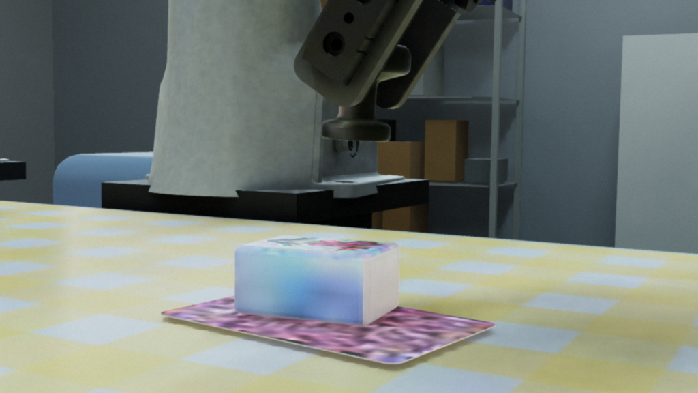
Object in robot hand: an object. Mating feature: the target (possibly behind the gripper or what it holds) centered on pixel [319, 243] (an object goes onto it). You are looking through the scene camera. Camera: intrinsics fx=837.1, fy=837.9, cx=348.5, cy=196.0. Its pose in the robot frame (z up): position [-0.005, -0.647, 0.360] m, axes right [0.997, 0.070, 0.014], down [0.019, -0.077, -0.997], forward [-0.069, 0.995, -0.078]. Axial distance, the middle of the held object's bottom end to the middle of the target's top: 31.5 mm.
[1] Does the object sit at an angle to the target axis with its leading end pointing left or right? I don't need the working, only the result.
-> left
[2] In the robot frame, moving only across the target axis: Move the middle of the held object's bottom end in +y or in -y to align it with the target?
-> -y
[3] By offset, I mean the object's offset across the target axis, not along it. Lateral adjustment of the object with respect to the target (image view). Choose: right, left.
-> Left
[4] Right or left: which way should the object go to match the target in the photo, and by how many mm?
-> Left, 10.5 mm
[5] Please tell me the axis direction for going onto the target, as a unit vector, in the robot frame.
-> [0.00, 0.00, -1.00]
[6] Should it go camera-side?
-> Yes.
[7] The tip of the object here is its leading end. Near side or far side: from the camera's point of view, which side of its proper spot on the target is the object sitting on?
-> Far side
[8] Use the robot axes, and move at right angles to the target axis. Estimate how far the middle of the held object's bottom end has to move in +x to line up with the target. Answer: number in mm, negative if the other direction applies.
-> -10.1
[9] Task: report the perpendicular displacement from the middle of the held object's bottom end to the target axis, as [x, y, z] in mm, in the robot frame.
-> [-10.1, -5.1, 0.0]
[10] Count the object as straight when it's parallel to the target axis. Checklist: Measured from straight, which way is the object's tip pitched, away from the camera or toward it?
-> The tip is pitched 2° away from the camera.
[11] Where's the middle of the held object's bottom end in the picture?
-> [355, 139]
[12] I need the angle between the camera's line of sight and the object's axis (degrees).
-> 88°
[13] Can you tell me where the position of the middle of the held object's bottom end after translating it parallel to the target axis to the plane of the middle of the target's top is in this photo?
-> [353, 242]
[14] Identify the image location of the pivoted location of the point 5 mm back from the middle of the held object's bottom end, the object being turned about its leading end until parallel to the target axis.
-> [355, 122]
